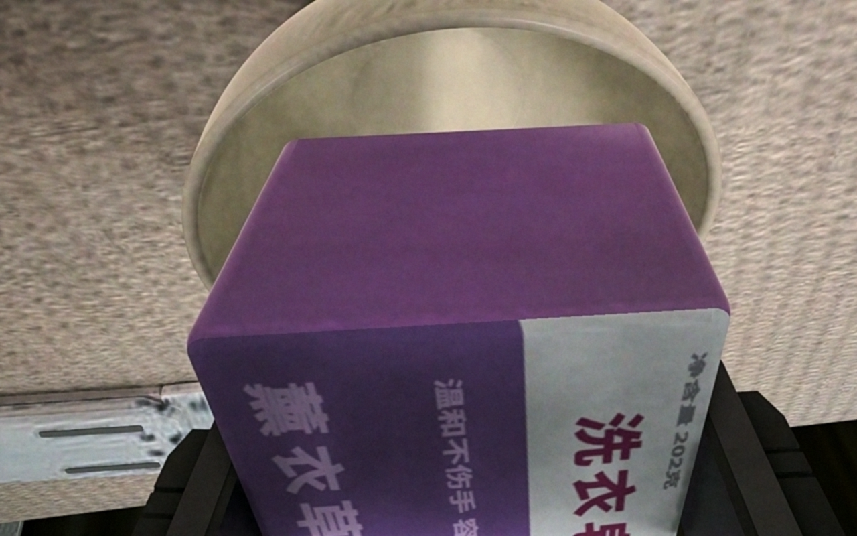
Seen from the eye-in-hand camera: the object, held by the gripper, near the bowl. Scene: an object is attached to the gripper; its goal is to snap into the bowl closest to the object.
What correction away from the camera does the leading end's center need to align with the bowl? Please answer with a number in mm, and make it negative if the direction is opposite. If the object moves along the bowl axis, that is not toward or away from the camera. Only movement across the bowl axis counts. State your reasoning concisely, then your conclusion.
Leading end at (473, 290), bowl at (454, 249)
Gap along the axis ≈ 24.9 mm
Pushed straight in, it lands at (460, 197)
Its miss has a component of 50.9 px nearer to the camera
Scale that way ≈ 2.98 px/mm
Offset = 50.9 / 2.98 = 17.1 mm
Answer: 17.1
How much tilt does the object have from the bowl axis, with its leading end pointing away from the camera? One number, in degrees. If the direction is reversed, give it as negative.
14
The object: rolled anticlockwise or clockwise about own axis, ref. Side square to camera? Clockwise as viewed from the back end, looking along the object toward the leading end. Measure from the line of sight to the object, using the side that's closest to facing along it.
clockwise
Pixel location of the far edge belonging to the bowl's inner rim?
(472, 373)
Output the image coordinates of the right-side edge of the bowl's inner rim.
(706, 215)
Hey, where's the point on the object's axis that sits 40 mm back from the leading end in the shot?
(499, 464)
